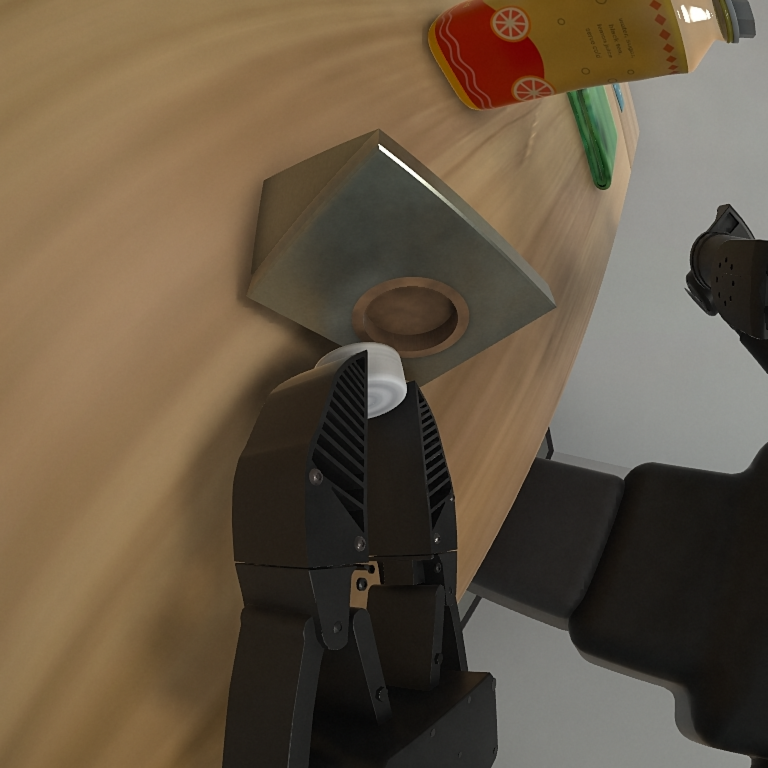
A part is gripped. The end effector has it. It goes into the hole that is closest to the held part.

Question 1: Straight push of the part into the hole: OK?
Not yet. Swing the part's tail end 13° to the left and 4° nearer to the camera, pivoting on its leading end. Shift the part 18.3 mm to the right and 15.5 mm nearer to the camera. Then guide it straight in.
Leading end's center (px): (357, 368)
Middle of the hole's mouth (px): (410, 321)
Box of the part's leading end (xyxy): [313, 341, 400, 391]
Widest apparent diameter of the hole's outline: 95 px
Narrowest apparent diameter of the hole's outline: 65 px
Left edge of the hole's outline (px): (362, 321)
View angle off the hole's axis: 47°
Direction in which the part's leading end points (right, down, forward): [-0.22, -0.85, 0.48]
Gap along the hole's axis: 8.3 mm
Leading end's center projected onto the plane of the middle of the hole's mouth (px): (358, 350)
